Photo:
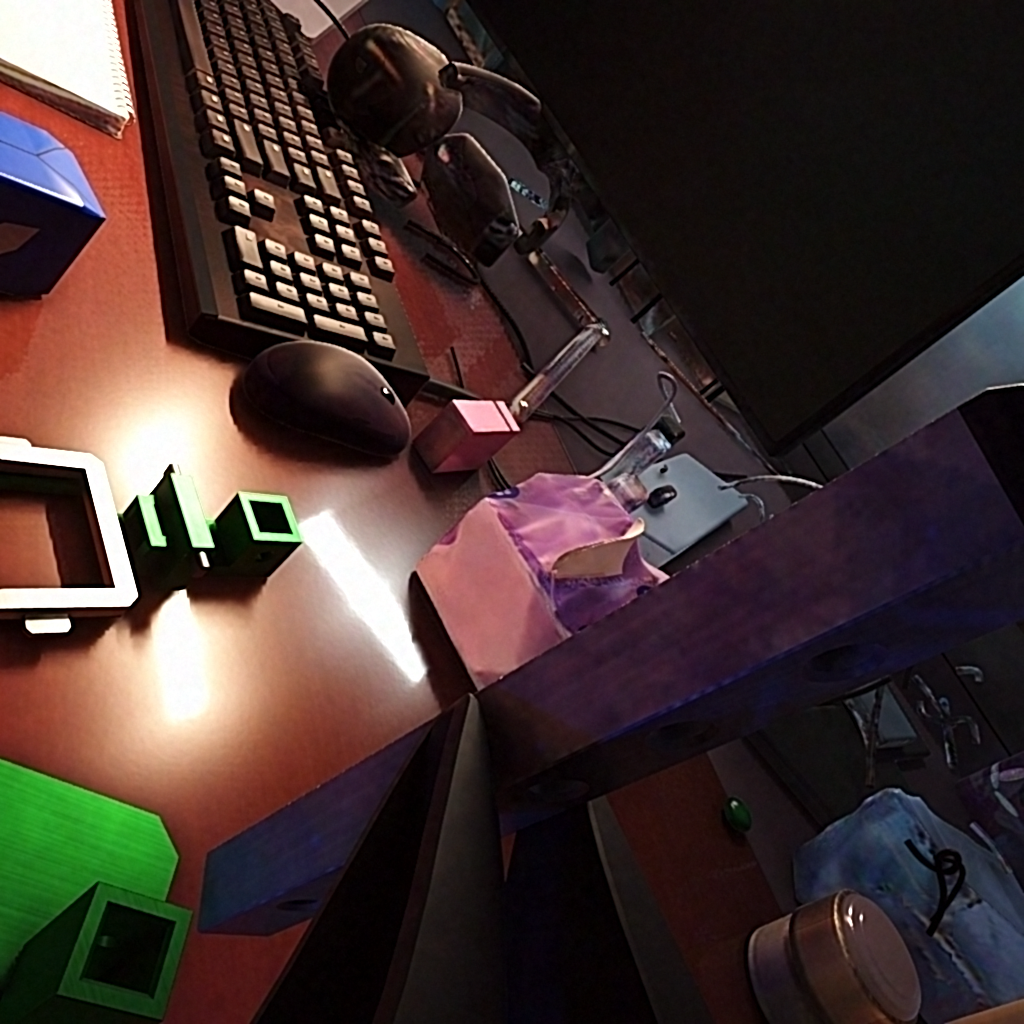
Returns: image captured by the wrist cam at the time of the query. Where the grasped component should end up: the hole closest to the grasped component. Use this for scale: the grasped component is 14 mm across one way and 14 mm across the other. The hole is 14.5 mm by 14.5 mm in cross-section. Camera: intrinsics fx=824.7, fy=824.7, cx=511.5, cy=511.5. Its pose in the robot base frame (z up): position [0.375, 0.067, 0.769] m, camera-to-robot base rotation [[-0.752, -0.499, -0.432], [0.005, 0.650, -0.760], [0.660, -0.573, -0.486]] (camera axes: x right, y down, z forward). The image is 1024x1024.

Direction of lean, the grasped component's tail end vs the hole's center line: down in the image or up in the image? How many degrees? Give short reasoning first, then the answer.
Leading end at (231, 897)
50 mm back along its center line: (379, 822)
If it were straight, that would be at (385, 789)
The difference has a component of 33.6 px down in the image
At about 5.88 px/mm, that's 33.6 / 5.88 = 5.7 mm
Its tail end leans asin(5.7 / 50) = 7° that way, so its leading end points up in the image
=> Down, 7 degrees
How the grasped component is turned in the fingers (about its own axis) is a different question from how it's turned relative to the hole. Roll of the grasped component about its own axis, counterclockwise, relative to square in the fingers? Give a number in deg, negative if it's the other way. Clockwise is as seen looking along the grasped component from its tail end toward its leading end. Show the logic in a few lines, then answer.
Across its leading end, its midline runs from (227, 935) to (235, 861)
Square in the fingers, that would run from (220, 934) to (241, 862)
So it's rolled about 12° counterclockwise
=> 12
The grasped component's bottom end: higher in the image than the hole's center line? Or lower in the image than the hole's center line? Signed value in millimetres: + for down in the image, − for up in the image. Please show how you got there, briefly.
Leading end at (231, 897), hole at (130, 949)
Gap along the axis ≈ 49.3 mm
Pushed straight in, it lands at (119, 975)
Its miss has a component of 27.7 px down in the image
Scale that way ≈ 5.07 px/mm
Offset = 27.7 / 5.07 = 5.5 mm
=> 5.5
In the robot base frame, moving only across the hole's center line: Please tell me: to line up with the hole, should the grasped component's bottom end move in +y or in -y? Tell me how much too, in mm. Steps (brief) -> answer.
Move right ≈ 0.3 mm, along [-1.00, 0.01, 0.00]
Move down in the image ≈ -5.5 mm, along [0.01, 1.00, 0.00]
y: 0.3 × 0.01 + -5.5 × 1.0 = -5.5 mm
=> -y, 5.5 mm
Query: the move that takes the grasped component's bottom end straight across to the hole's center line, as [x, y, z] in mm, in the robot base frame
[-0.4, -5.5, 0.0]
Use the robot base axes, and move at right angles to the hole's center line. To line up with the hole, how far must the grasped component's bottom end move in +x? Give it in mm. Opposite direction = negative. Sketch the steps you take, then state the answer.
Move right ≈ 0.3 mm, along [-1.00, 0.01, 0.00]
Move down in the image ≈ -5.5 mm, along [0.01, 1.00, 0.00]
x: 0.3 × -1.0 + -5.5 × 0.01 = -0.4 mm
=> -0.4
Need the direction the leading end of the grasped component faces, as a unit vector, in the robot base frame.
[-0.01, -0.11, -0.99]
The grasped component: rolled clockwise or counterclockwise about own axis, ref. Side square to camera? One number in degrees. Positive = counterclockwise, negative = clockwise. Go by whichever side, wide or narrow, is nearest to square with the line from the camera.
-28
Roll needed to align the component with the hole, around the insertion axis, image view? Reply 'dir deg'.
cw 12
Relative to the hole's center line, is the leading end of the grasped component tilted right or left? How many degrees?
0 degrees
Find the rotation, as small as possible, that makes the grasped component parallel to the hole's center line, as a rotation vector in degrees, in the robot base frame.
[7, 0, 0]
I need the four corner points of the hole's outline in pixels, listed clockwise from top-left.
(109, 904), (173, 923), (151, 996), (82, 978)
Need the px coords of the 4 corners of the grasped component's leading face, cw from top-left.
(202, 858), (265, 864), (259, 936), (193, 933)
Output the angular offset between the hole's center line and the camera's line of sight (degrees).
26 degrees
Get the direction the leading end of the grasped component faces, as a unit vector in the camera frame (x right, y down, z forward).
[-0.65, 0.50, 0.57]
